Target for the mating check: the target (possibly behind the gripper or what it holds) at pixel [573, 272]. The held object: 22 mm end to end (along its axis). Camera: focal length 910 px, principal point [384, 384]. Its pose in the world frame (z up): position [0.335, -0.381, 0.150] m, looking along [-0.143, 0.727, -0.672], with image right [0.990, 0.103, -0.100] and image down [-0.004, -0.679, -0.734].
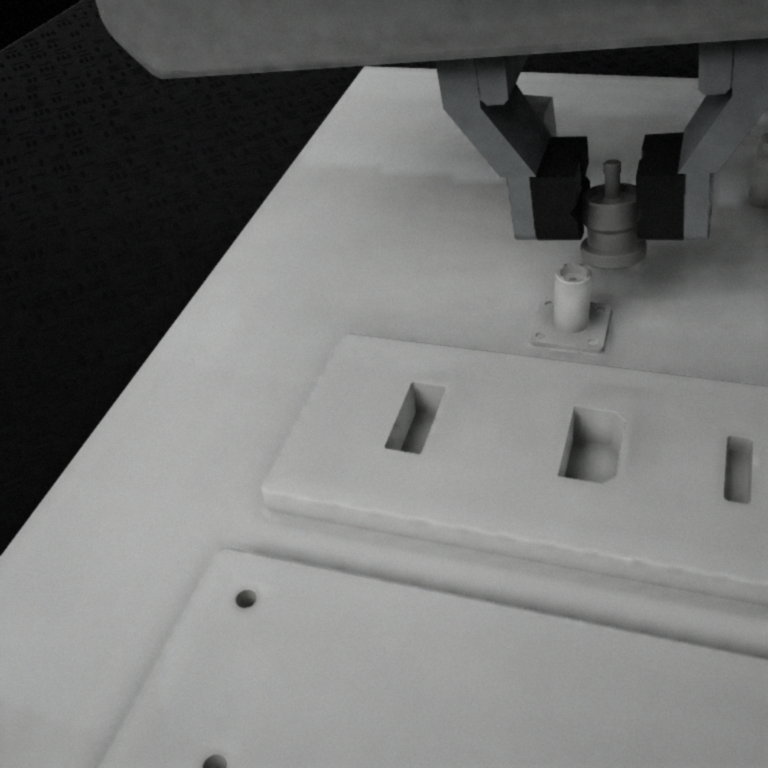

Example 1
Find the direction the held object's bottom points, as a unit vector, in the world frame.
[0.06, -0.17, -0.98]
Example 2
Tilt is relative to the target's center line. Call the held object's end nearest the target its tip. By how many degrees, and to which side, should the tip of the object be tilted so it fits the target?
5° to the left
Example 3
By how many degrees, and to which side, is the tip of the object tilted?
5° to the right
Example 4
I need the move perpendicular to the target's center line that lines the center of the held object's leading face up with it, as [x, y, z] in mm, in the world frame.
[-8.8, -0.6, 0.0]
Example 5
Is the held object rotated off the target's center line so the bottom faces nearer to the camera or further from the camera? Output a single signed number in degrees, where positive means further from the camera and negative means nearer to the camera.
-10
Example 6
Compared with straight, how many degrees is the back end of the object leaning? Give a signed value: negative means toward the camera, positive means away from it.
+10°
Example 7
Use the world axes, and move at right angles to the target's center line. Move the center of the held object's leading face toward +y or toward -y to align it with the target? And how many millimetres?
-y, 1 mm
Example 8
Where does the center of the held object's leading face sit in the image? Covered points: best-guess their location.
[613, 256]
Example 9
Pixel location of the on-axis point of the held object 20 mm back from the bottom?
[612, 171]
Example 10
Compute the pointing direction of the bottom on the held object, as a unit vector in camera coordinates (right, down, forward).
[0.14, 0.84, 0.52]
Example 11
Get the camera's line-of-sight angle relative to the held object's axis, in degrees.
65°
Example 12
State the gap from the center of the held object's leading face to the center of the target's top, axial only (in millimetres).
4 mm
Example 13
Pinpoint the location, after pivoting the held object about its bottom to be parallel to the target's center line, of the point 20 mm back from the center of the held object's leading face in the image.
[619, 178]
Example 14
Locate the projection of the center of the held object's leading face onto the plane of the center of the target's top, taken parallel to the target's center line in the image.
[612, 270]
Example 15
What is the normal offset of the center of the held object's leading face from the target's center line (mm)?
9 mm
